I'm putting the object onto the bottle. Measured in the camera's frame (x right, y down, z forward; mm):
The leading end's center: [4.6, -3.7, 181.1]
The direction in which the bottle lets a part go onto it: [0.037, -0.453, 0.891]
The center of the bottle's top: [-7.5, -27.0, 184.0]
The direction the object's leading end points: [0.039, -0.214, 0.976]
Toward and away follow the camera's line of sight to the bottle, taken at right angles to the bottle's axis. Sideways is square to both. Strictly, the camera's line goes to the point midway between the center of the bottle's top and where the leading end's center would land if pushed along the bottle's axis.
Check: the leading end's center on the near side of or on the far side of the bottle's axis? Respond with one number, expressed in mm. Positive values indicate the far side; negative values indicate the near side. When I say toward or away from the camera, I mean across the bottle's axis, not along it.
18
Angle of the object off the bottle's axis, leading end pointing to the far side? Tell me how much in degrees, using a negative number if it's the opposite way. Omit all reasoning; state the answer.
15
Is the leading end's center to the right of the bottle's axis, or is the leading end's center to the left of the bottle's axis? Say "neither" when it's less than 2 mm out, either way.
right
